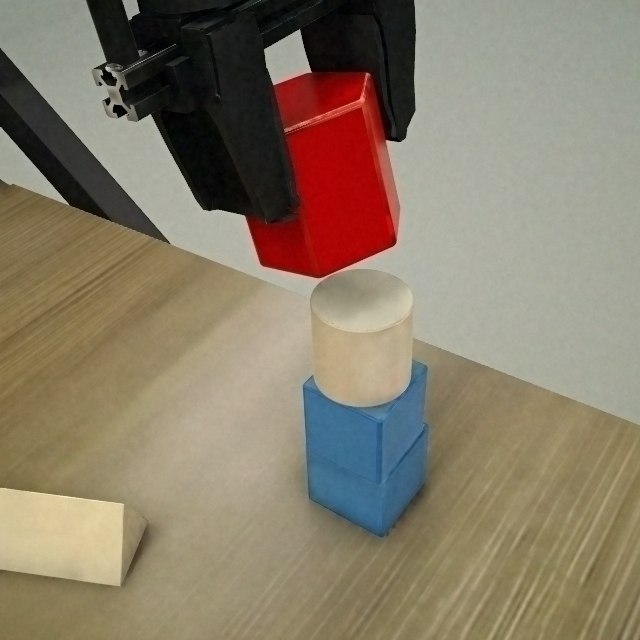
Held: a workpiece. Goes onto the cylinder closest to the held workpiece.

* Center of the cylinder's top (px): [362, 298]
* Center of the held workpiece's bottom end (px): [331, 238]
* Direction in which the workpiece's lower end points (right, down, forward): [0.23, 0.82, 0.52]
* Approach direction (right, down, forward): [0.03, 0.78, 0.63]
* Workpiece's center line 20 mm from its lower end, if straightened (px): [330, 173]
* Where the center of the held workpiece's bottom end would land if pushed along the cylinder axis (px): [332, 284]
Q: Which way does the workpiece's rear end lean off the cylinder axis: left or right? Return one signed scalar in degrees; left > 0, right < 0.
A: +12
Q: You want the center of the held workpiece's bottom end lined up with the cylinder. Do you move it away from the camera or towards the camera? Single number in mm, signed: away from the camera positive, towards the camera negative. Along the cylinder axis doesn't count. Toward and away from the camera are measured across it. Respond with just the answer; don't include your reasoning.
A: -6.3
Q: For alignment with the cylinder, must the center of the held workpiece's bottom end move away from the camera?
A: No
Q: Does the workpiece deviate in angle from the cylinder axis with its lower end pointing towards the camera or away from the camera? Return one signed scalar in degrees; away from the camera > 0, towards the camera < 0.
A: -6
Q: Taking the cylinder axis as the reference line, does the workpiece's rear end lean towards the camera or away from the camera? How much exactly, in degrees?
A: 6 deg away
